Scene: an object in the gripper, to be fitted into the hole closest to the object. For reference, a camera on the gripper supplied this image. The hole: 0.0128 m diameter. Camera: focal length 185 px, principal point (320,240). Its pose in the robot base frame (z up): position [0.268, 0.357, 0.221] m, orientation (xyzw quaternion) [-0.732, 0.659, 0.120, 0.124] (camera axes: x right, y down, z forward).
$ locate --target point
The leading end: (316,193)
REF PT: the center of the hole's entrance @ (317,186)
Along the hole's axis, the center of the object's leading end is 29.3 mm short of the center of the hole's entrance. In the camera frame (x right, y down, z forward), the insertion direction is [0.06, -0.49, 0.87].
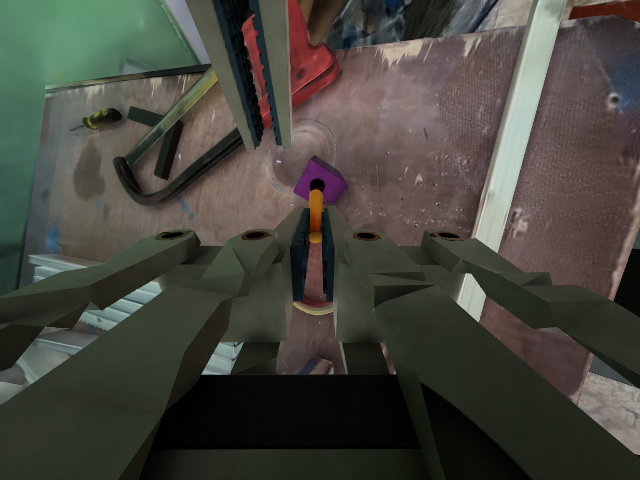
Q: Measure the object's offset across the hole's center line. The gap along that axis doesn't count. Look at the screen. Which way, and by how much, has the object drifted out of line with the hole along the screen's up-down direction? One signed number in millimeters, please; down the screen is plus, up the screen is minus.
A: -2.0 mm

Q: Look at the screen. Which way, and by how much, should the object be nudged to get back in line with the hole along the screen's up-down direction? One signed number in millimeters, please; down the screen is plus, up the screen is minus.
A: +2.0 mm

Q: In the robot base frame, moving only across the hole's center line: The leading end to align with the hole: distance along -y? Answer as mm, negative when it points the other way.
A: -1.4

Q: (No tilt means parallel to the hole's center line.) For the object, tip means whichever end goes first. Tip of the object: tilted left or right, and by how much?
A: Left by 4°

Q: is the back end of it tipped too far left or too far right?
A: right

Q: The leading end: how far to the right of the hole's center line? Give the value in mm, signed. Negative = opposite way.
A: 1.3

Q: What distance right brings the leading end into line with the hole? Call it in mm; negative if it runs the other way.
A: -1.3

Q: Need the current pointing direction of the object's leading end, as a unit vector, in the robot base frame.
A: [0.69, 0.32, -0.65]

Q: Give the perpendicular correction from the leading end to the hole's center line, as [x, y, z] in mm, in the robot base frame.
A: [-1.8, 1.4, -0.6]

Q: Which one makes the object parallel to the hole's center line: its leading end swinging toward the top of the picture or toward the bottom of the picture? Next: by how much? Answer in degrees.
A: Down, 15 deg

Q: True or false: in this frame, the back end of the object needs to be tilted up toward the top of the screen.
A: True

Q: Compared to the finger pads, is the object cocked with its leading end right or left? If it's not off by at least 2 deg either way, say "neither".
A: neither

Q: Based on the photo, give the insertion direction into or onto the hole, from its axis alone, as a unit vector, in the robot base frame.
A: [0.48, 0.29, -0.83]

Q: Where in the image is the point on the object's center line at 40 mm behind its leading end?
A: (315,232)

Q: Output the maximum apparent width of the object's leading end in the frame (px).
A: 12 px

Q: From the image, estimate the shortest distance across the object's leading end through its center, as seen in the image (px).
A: 10 px

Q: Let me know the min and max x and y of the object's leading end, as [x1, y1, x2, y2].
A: [310, 188, 321, 198]

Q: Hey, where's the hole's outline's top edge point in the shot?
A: (317,178)

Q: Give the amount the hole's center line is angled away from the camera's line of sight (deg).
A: 14 deg

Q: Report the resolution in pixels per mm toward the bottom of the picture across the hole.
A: 1.2

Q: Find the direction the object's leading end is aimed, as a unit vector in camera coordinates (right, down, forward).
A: [-0.01, -0.70, 0.71]

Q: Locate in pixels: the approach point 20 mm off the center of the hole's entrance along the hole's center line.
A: (315,192)

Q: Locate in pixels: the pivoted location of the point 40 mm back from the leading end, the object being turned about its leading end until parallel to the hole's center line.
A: (309,215)

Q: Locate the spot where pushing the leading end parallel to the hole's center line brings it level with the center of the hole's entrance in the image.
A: (318,184)

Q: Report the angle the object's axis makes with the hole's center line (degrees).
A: 16 deg
